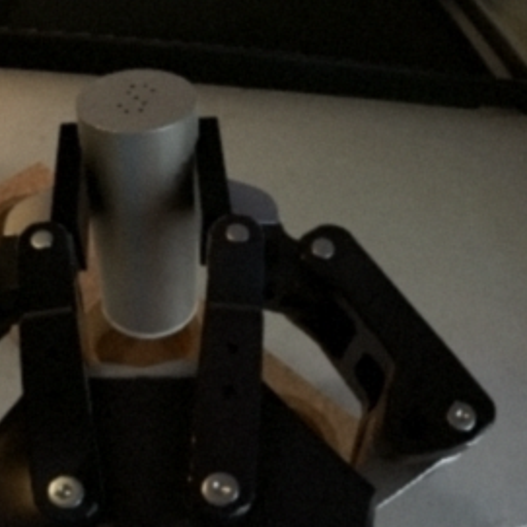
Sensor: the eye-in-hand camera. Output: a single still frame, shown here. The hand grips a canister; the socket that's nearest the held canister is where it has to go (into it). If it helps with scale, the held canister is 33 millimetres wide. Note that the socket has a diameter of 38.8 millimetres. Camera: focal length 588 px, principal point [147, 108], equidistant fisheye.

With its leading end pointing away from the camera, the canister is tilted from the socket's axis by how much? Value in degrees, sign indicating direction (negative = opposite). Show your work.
Leading end at [149, 300]
50 mm back along its center line: [141, 188]
If it were straight, that would be at [167, 205]
The difference has a component of 14.7 px farther from the camera
At about 2.62 px/mm, that's 14.7 / 2.62 = 5.6 mm
Its top leans asin(5.6 / 50) = 6° that way, so its leading end points closer to the camera
Answer: -6

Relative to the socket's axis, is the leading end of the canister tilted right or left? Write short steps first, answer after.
Leading end at [149, 300]
50 mm back along its center line: [141, 188]
If it were straight, that would be at [167, 205]
The difference has a component of 28.7 px left
At about 3.56 px/mm, that's 28.7 / 3.56 = 8.1 mm
Its top leans asin(8.1 / 50) = 9° that way, so its leading end points right
Answer: Right

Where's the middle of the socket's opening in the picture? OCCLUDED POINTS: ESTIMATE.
[142, 338]

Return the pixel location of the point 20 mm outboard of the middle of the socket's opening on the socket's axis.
[147, 312]

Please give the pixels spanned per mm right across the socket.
2.6

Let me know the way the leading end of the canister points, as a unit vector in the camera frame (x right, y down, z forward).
[0.05, 0.85, 0.52]

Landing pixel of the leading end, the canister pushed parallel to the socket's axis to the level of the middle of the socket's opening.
[141, 343]
